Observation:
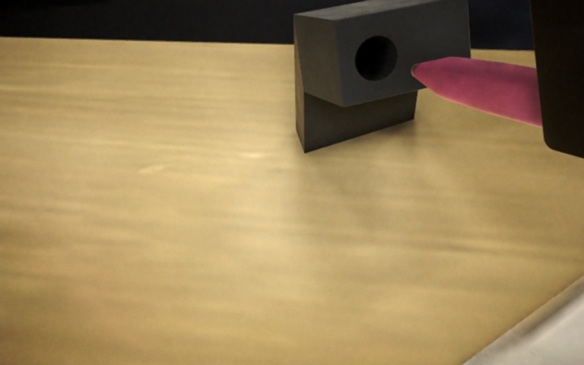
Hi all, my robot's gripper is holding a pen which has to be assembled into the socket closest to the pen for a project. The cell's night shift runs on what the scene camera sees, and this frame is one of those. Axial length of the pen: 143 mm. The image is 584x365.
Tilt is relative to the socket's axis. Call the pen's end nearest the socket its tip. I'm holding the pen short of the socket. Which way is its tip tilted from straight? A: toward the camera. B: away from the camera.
A
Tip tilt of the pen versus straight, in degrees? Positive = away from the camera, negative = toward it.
-4°
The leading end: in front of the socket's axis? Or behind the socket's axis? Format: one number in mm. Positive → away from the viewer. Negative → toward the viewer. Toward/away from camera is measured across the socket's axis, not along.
0
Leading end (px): (415, 69)
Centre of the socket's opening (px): (376, 58)
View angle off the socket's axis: 28°
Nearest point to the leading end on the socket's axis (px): (416, 67)
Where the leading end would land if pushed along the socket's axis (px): (375, 60)
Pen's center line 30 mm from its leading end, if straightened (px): (492, 88)
